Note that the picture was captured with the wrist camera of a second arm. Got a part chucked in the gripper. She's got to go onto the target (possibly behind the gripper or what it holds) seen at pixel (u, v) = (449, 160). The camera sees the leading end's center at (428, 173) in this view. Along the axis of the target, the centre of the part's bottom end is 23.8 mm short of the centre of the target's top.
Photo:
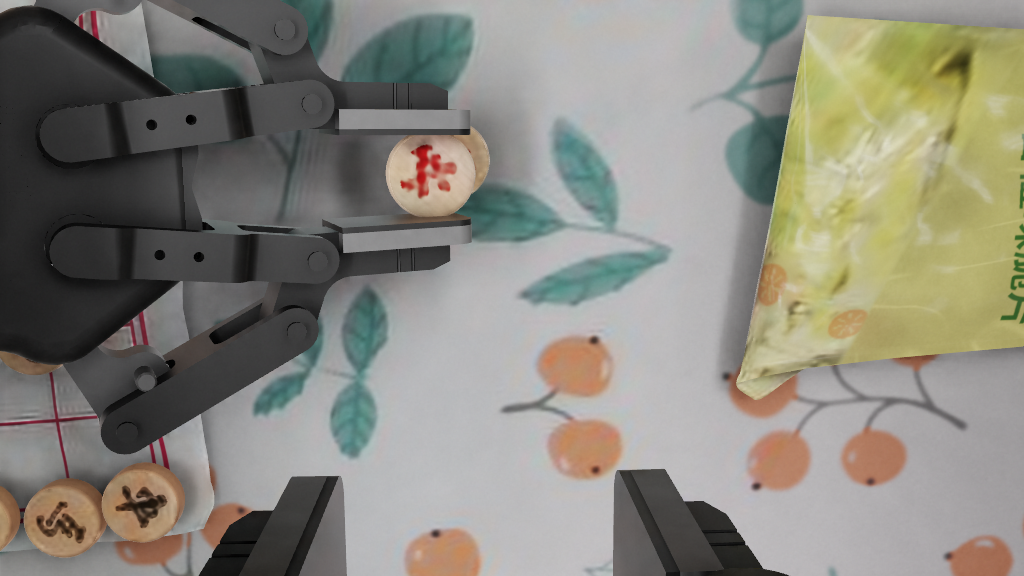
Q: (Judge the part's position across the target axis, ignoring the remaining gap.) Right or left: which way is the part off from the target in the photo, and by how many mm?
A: Left, 5.5 mm

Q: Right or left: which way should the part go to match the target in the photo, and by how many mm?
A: Right, 5.5 mm

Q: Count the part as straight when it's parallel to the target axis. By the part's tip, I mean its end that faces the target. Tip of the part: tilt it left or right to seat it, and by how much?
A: Right by 9°

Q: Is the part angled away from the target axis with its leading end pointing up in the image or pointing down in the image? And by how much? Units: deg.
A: 0 degrees

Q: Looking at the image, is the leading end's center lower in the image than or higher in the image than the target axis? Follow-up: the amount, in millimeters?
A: 2.2 mm lower

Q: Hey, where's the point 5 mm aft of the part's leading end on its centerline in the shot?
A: (430, 174)

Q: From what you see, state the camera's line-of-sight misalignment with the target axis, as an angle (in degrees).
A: 3

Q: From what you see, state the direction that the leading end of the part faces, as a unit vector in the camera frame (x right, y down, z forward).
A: [-0.19, -0.17, 0.97]

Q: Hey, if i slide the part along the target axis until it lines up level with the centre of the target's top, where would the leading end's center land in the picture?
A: (431, 168)

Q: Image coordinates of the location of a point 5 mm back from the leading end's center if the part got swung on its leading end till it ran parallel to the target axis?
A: (427, 174)

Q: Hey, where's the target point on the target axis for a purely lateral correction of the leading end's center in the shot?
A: (447, 165)
